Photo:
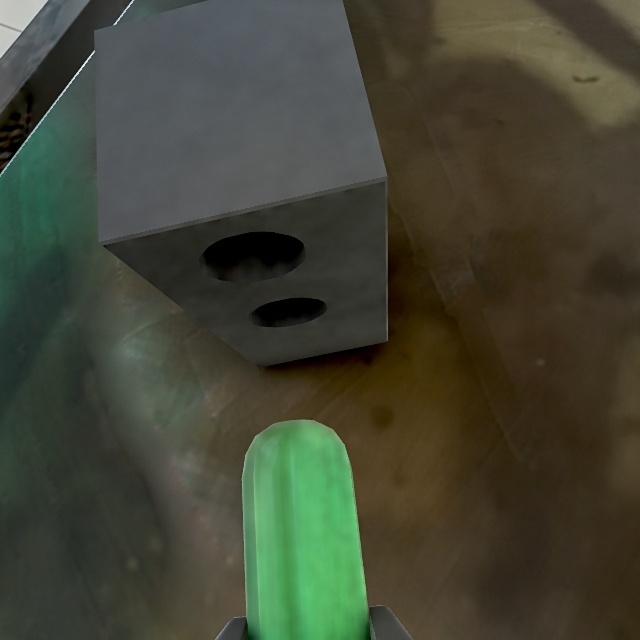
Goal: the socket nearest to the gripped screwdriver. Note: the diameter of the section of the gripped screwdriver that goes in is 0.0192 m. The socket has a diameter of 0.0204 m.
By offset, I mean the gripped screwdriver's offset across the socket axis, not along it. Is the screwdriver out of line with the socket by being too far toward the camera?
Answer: No

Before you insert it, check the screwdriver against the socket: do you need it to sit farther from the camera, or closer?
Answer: Closer

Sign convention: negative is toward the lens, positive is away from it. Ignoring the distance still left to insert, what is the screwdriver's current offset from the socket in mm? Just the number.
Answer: 6.0

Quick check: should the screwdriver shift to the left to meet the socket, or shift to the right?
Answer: It should shift to the left.

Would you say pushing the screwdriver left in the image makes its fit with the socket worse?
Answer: No

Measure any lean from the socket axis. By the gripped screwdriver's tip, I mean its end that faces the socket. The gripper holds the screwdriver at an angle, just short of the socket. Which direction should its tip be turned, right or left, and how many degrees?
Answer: Left, 4.3 degrees

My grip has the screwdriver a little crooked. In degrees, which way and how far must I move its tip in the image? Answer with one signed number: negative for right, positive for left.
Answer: 4.3°

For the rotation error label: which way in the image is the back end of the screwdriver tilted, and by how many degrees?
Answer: Left, 4.3°

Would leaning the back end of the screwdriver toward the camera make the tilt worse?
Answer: Yes

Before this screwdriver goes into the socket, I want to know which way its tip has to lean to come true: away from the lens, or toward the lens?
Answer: Toward the lens
